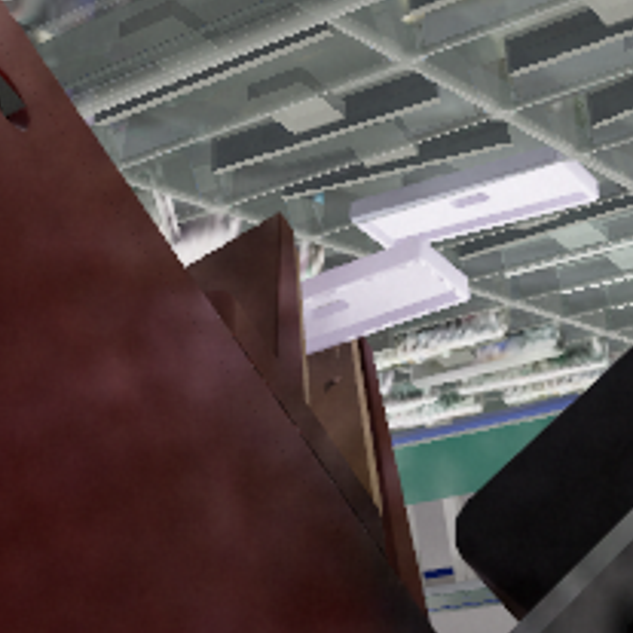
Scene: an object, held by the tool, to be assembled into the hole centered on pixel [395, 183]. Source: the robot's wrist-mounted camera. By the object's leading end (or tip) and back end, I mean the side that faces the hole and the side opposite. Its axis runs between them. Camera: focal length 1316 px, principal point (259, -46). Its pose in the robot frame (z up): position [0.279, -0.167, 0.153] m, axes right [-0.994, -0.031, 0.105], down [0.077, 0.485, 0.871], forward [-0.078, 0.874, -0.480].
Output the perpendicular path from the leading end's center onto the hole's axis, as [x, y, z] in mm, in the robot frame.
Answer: [-11.2, -0.9, 0.0]
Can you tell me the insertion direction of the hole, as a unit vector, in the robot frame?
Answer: [0.00, 0.00, -1.00]
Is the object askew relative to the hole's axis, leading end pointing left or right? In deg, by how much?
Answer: 5.8° right
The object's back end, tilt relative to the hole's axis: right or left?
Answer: left
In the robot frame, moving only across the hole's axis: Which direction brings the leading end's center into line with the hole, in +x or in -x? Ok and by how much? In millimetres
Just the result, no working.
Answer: 11.2 mm -x
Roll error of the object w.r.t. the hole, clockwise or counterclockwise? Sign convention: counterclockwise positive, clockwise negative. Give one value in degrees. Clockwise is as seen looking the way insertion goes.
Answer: 0.9
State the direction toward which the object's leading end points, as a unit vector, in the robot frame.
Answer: [-0.14, 0.27, -0.95]
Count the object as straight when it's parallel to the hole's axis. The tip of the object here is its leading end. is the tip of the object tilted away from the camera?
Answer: yes
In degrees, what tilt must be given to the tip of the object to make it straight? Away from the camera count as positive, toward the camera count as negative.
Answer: -16.9°
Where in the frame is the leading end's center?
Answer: (327, 298)
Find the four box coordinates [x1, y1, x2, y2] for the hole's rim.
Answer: [228, 118, 566, 236]
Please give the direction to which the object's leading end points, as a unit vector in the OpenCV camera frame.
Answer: [0.03, -0.71, 0.71]
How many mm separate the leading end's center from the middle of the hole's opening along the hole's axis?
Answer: 14.4 mm
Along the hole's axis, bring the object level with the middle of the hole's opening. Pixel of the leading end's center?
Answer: (313, 192)
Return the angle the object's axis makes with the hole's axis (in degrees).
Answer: 17.8
